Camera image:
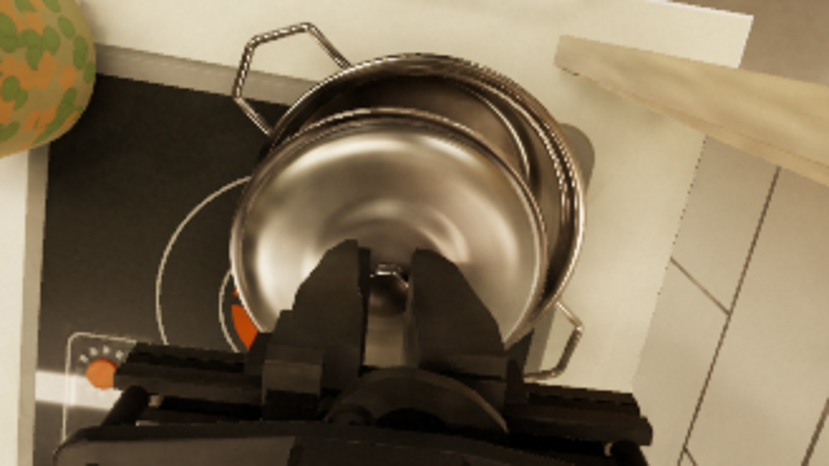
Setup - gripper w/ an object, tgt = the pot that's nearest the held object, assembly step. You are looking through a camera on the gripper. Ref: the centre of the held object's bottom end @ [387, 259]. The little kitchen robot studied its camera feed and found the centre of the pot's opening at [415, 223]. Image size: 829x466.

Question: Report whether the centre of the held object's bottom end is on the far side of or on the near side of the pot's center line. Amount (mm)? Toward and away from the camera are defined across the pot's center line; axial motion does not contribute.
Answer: Far side, 7.9 mm
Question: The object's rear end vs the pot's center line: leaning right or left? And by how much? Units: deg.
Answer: Left, 1°
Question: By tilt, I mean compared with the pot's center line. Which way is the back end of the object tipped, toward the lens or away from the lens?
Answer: Away from the lens
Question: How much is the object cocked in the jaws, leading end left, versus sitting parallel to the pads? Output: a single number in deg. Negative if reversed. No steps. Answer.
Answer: 1
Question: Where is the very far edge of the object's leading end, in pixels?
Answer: [397, 391]
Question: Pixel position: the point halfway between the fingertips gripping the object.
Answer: [386, 288]
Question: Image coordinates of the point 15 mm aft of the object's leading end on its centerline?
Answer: [386, 289]
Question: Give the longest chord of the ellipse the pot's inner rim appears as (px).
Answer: 317 px
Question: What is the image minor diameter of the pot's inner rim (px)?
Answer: 296 px
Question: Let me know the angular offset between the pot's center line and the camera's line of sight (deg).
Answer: 23°
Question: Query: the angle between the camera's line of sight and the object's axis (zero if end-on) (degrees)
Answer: 30°
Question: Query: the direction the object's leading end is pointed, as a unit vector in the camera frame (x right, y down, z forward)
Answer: [0.04, -0.26, 0.96]
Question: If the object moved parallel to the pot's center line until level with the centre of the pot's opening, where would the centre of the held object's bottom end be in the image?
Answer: [387, 250]
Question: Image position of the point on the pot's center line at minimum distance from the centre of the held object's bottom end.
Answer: [416, 231]
